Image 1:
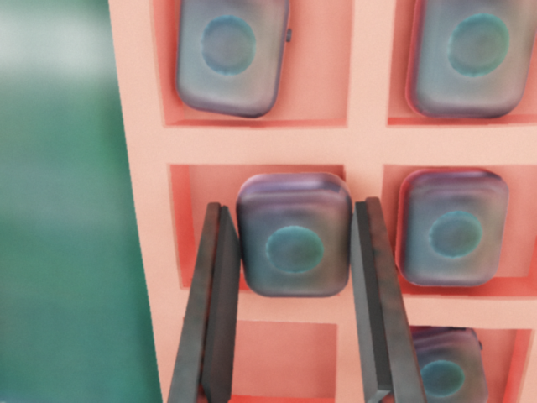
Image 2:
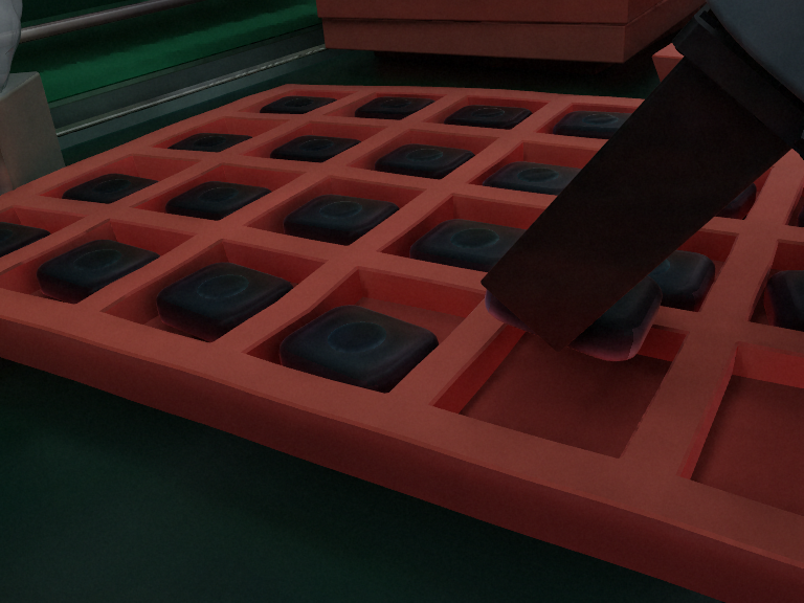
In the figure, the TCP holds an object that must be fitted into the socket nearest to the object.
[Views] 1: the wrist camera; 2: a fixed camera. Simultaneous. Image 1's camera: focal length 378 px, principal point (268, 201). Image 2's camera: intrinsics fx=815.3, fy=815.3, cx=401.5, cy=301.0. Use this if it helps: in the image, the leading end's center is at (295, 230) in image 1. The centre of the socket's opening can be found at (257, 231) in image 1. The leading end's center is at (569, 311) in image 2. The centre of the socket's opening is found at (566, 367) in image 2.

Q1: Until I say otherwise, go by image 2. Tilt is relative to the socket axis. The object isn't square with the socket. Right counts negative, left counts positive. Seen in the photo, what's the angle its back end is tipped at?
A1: -11°
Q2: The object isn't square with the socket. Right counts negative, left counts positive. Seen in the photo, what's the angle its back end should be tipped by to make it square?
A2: 11°
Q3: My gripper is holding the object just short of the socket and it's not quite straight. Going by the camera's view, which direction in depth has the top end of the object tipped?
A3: Toward the camera
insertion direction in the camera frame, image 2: [0.08, 0.88, 0.48]
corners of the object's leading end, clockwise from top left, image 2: (520, 260), (661, 309), (628, 372), (473, 314)
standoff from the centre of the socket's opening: 10.1 mm
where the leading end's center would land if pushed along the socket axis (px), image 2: (569, 339)
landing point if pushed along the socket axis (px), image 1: (295, 221)
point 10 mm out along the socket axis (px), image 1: (254, 241)
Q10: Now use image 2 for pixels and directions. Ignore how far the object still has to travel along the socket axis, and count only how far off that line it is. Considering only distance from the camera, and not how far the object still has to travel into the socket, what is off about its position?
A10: It is too far from the camera
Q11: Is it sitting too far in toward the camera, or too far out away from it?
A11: Too far out away from it
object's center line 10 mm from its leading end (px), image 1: (294, 246)
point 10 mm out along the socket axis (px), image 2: (566, 338)
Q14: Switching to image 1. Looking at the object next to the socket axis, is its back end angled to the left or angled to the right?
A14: right
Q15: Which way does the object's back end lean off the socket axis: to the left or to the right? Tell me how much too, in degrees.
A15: 2° right
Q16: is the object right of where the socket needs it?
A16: yes
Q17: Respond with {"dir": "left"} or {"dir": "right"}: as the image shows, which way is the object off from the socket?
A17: {"dir": "right"}
